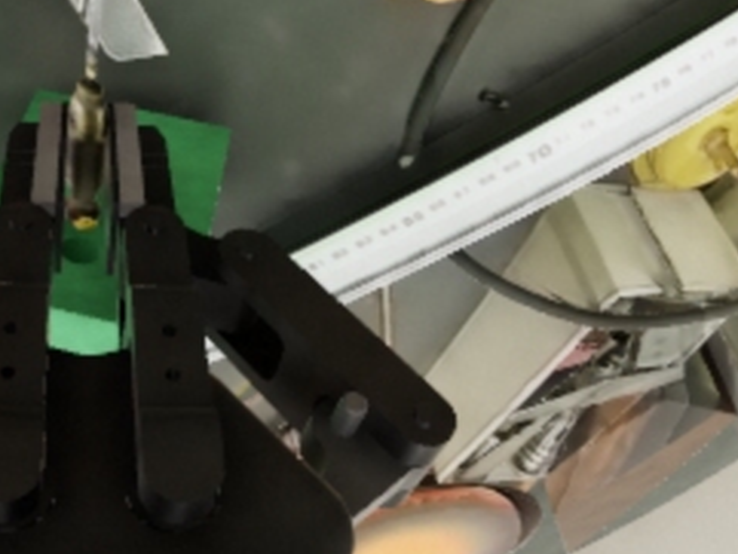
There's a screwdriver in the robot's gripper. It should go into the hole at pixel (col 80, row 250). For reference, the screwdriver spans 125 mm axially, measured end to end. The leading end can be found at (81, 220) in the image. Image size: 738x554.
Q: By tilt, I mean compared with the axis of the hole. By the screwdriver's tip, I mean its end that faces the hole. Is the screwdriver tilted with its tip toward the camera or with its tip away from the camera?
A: It's tilted 5° with its tip away from the camera.
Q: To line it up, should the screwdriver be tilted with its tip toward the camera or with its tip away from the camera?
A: Tilt it 5° with its tip toward the camera.
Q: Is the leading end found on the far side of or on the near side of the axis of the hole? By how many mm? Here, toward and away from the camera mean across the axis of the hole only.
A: far side, 10 mm
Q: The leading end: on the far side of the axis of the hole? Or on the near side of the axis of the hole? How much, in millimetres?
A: far side, 10 mm
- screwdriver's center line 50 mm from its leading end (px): (89, 86)
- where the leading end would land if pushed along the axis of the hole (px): (81, 223)
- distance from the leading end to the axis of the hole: 10 mm
